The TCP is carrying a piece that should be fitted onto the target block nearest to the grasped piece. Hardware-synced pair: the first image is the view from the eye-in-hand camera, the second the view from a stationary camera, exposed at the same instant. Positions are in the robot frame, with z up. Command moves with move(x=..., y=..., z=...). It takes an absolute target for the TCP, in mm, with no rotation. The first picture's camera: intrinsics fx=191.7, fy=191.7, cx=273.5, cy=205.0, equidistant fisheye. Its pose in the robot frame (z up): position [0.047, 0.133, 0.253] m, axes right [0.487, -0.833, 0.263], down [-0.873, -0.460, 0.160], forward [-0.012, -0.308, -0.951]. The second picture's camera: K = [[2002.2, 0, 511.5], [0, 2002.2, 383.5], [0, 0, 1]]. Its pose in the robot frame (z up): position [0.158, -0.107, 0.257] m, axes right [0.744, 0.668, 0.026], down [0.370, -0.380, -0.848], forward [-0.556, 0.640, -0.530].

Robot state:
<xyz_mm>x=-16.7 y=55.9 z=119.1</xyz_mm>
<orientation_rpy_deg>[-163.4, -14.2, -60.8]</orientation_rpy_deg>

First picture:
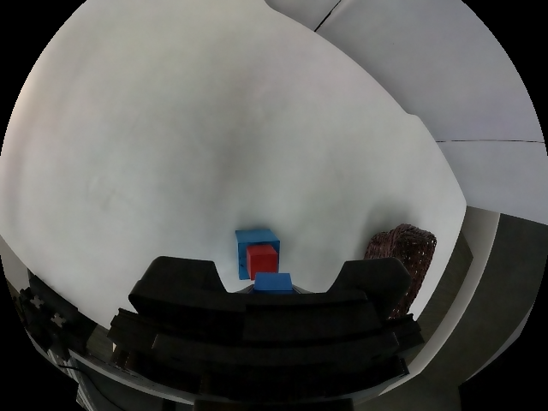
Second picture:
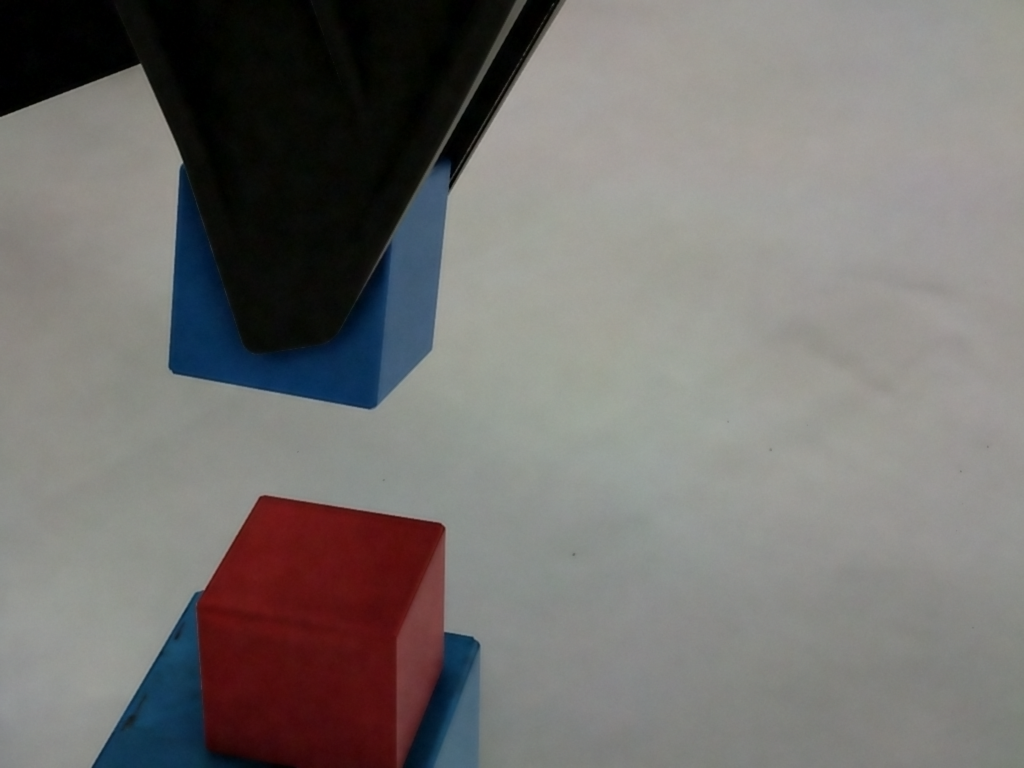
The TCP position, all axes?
x=-16.7 y=55.9 z=119.1
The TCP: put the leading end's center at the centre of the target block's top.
move(x=-14.9, y=56.7, z=85.4)
